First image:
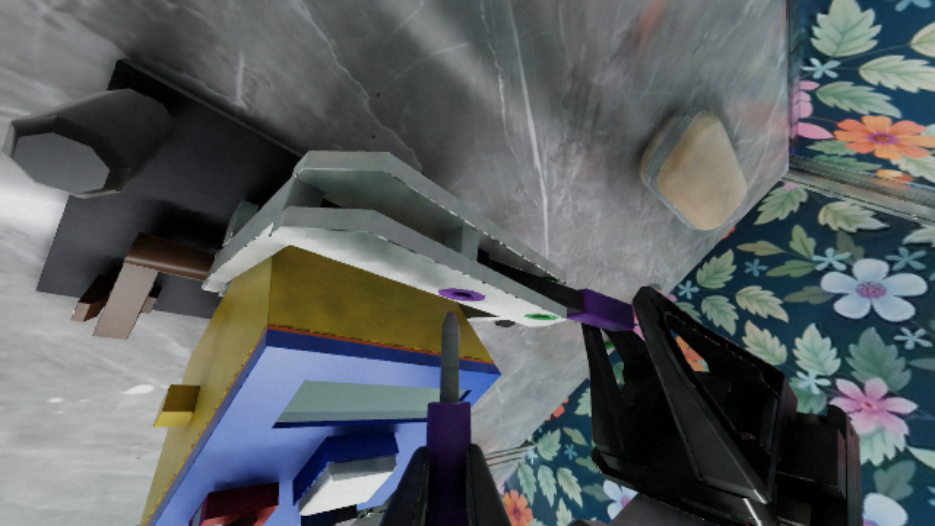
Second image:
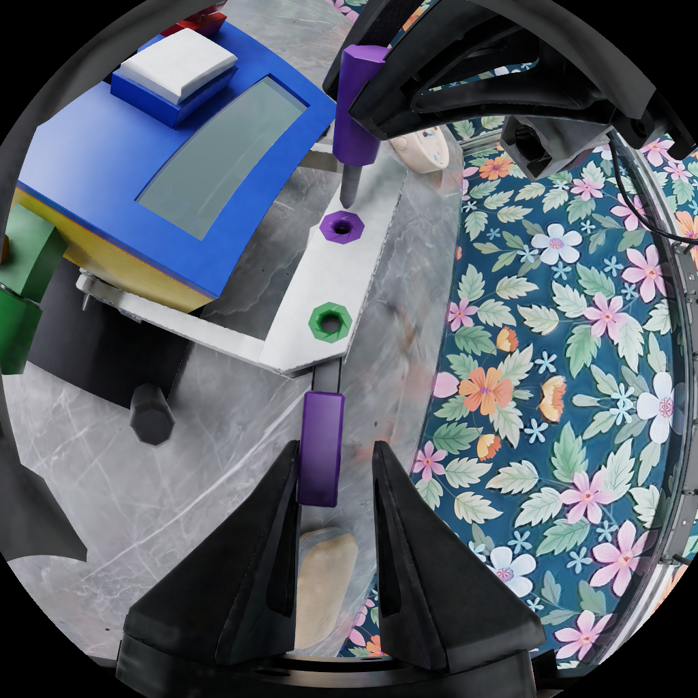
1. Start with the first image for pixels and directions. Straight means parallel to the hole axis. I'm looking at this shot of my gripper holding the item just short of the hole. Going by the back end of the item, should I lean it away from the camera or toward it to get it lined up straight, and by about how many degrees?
Away from the camera, 2°

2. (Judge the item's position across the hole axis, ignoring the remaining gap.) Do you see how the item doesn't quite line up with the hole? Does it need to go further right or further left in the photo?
It needs to go further right.

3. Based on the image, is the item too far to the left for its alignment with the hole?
Yes

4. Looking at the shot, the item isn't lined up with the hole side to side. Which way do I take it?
Right

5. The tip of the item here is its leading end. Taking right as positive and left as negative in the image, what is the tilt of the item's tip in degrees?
-7°

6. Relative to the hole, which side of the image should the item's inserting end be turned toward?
Right

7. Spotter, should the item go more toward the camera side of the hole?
No
